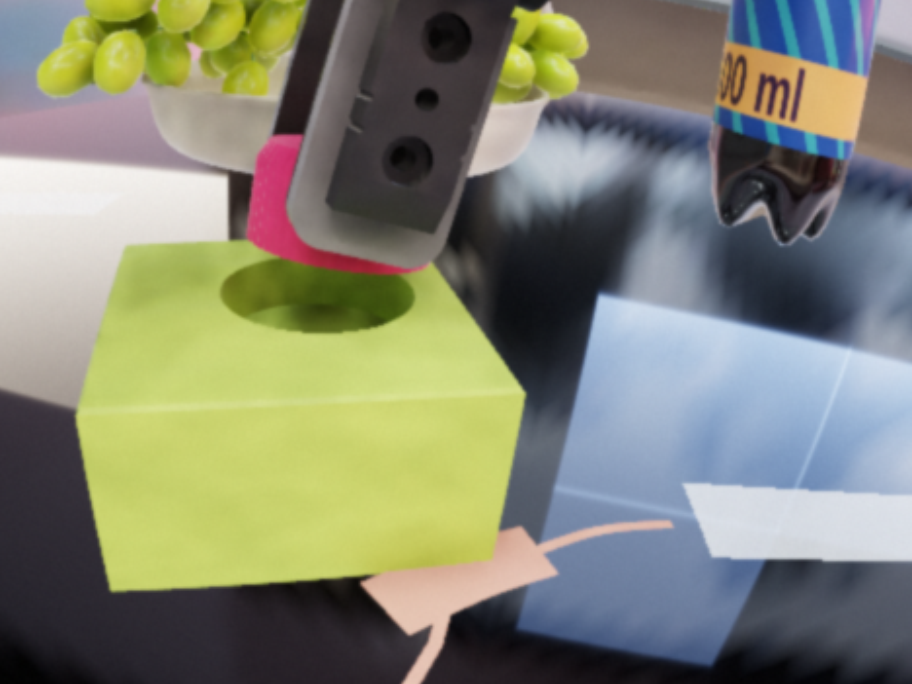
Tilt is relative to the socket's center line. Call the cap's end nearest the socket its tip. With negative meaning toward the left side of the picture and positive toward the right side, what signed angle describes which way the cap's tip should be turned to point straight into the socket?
+6°
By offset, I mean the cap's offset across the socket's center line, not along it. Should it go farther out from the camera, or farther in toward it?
Farther in toward the camera, 3.8 mm.
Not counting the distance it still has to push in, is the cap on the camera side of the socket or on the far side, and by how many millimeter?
On the far side, 3.8 mm.
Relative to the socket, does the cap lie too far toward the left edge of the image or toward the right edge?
It lies too far toward the right edge.
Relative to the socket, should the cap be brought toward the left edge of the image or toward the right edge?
It should be brought toward the left edge.
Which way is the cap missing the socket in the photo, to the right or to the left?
It's missing it to the right.
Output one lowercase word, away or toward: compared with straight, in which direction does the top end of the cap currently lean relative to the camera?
away
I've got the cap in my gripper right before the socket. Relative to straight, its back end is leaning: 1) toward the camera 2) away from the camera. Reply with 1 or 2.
2
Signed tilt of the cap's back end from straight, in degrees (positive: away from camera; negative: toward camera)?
+6°
